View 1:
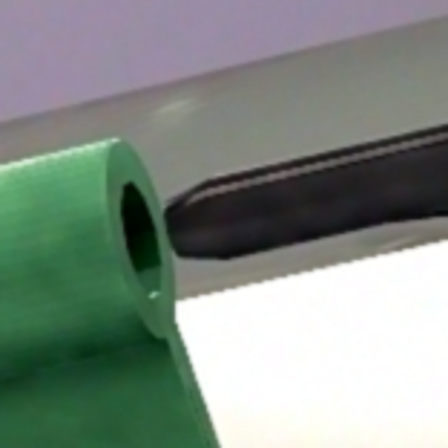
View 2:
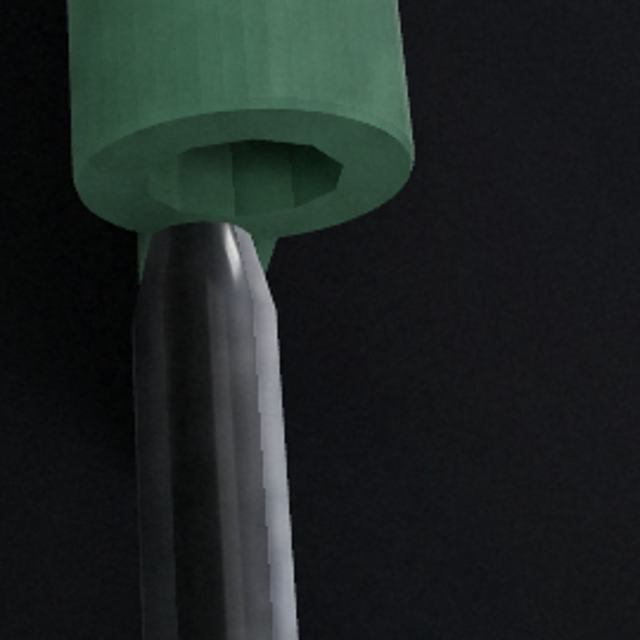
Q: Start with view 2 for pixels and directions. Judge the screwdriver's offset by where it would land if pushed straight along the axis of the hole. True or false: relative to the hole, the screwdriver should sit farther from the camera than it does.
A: True

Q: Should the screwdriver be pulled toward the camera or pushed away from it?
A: pushed

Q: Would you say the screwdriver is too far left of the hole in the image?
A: Yes

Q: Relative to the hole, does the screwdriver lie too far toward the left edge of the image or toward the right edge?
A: It lies too far toward the left edge.

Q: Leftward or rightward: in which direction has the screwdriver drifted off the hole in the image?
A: Leftward
